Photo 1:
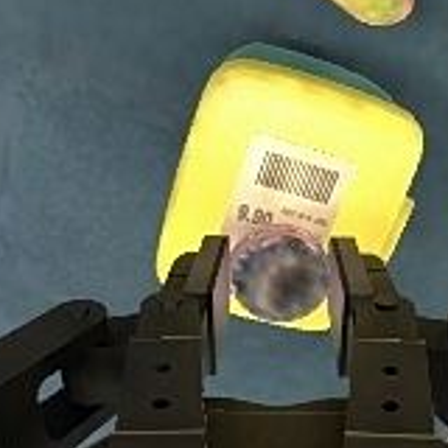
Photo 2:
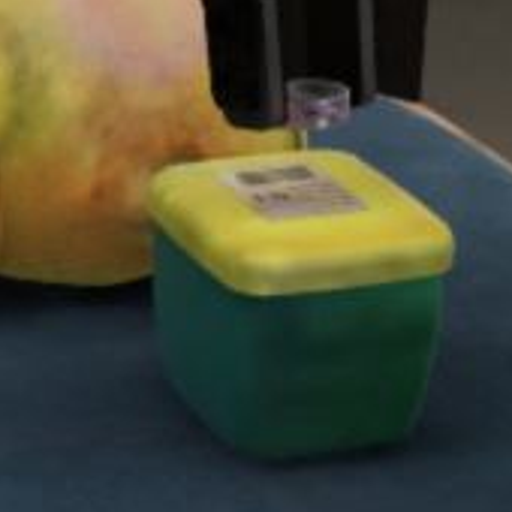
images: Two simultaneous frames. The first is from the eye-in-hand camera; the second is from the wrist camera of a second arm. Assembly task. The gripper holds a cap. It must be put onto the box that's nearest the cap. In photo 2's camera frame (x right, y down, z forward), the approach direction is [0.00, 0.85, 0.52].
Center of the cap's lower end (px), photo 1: (278,267)
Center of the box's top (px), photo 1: (282,222)
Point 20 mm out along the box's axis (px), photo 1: (283,257)
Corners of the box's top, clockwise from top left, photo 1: (225,88), (413,148), (328,327), (166,284)
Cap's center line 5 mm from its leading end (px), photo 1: (278,276)
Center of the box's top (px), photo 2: (297,192)
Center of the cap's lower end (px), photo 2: (301,118)
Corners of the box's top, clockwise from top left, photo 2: (162,164), (338,145), (440,221), (252,244)
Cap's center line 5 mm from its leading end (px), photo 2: (300,101)
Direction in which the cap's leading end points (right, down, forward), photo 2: [0.06, 0.88, 0.47]
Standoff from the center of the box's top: 23.3 mm
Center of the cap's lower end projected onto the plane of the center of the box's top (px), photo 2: (296,194)
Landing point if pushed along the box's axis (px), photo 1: (278,225)
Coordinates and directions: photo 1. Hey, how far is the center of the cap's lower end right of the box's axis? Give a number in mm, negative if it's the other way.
-1.3
